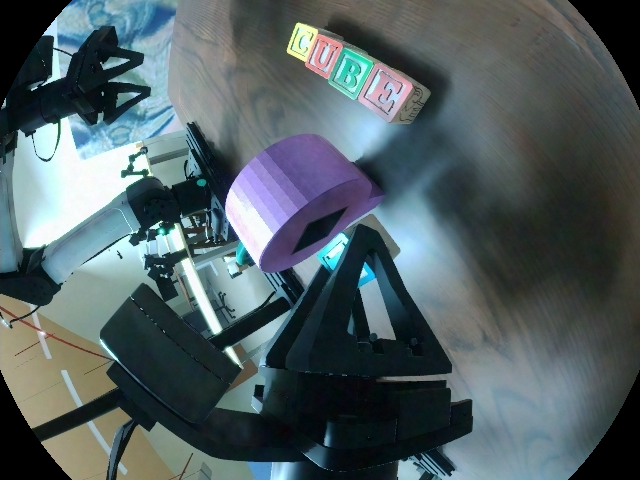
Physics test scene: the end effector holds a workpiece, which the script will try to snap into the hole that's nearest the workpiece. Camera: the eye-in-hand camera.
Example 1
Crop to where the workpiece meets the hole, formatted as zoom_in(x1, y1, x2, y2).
zoom_in(260, 140, 430, 310)
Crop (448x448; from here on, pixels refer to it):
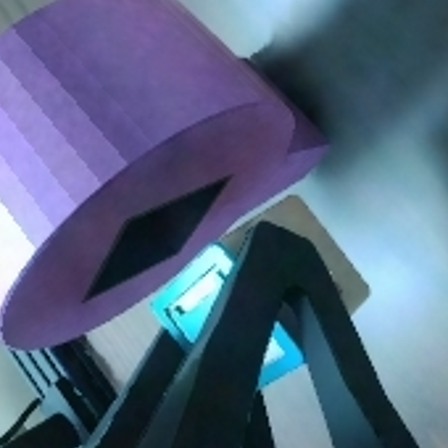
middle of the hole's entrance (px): (156, 239)
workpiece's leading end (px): (220, 246)
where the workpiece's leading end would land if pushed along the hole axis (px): (186, 205)
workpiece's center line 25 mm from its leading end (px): (288, 335)
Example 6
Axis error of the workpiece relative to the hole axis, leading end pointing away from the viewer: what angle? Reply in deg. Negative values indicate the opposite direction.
-8
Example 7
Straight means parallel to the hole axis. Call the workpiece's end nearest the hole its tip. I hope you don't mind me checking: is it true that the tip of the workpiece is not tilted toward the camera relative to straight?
No
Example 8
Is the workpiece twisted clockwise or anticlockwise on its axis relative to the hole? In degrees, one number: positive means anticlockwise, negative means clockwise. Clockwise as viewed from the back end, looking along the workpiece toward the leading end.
-2
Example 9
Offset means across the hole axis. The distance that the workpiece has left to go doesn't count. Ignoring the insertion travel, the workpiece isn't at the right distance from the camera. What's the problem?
It's too close to the camera.
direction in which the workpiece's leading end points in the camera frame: [-0.60, -0.79, 0.13]
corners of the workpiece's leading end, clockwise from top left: (146, 303), (214, 239), (294, 189), (225, 252)
